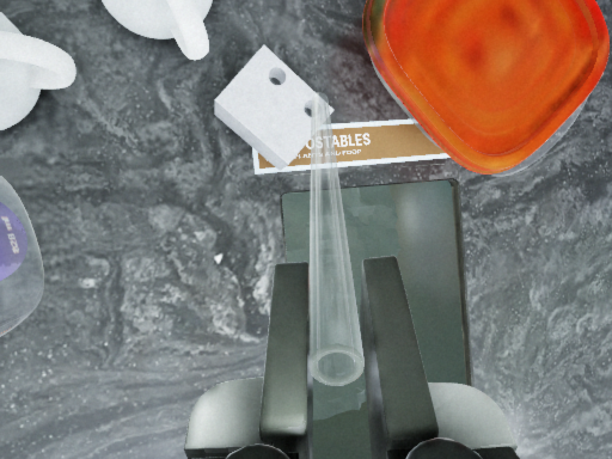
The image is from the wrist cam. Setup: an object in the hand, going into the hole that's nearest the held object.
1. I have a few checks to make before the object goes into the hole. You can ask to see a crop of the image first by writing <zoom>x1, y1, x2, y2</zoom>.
<zoom>270, 30, 390, 150</zoom>
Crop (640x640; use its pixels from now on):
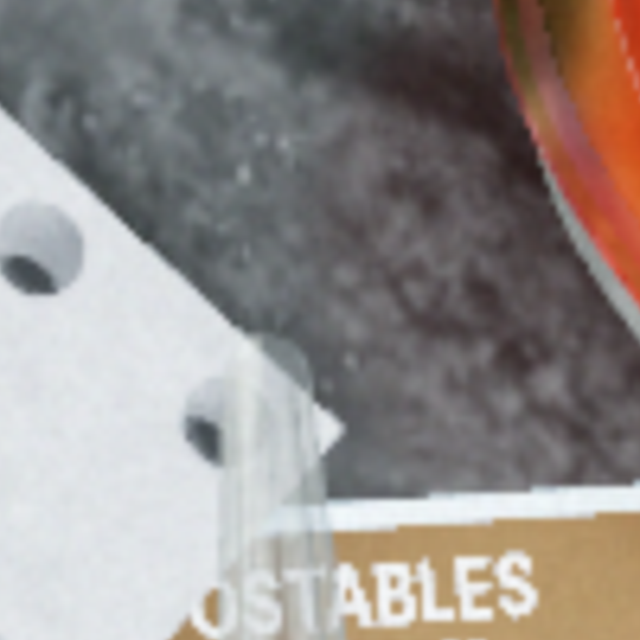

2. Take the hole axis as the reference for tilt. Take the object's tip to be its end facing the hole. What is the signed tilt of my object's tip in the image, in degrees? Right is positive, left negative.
12°

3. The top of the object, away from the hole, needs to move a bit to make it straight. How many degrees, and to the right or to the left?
12° to the right

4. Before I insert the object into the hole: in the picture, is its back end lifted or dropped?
Dropped

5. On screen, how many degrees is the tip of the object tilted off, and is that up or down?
28°, up
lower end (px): (266, 379)
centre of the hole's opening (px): (227, 421)
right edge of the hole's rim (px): (272, 424)
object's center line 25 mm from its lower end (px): (269, 434)
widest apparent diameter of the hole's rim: 95 px
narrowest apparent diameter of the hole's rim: 88 px
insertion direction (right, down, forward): [-0.21, -0.03, 0.98]
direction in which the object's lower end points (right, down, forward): [0.01, -0.49, 0.87]
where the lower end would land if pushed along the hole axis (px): (226, 423)
